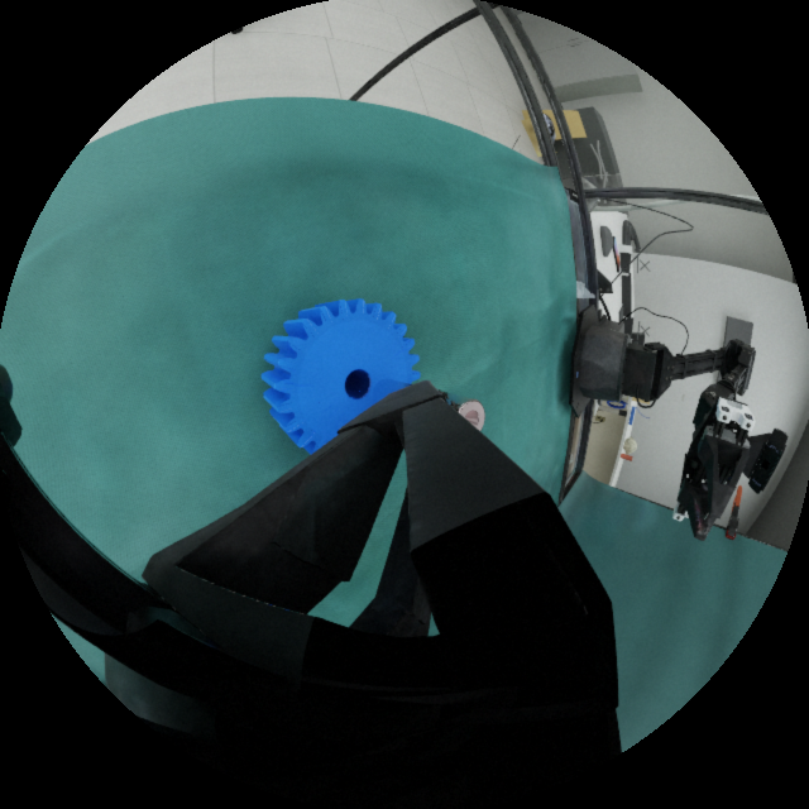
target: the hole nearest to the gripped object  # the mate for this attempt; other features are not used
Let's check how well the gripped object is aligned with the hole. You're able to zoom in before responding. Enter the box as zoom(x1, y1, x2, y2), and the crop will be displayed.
zoom(300, 320, 430, 450)
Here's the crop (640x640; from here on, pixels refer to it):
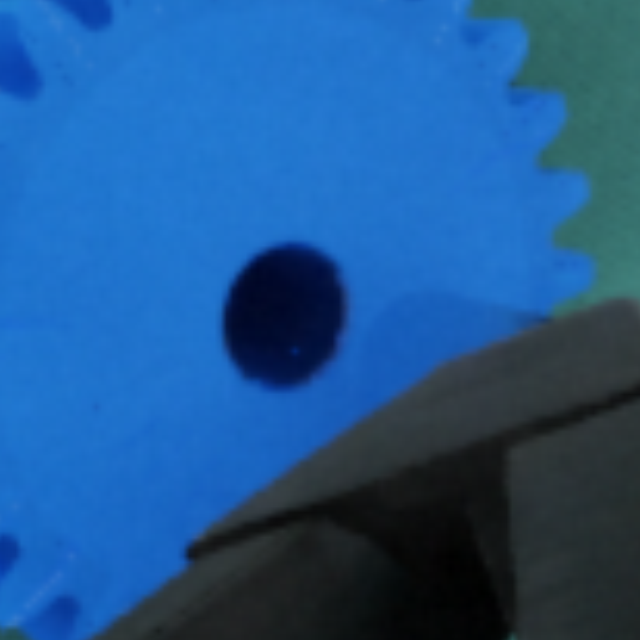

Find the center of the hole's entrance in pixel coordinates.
(288, 317)

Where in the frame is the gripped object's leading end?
(420, 359)

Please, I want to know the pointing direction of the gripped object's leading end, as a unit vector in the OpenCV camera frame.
[-0.53, -0.19, 0.83]

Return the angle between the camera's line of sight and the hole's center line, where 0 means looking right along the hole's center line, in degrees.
32°

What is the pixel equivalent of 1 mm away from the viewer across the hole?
8.7

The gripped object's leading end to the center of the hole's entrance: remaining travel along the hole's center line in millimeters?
21.8 mm

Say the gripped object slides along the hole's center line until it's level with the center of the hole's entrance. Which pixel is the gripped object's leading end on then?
(289, 315)

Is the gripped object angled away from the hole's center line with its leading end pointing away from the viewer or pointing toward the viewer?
away

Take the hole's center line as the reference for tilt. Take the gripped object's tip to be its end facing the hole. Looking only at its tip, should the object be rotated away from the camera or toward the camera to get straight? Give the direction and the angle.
Toward the camera, 8°
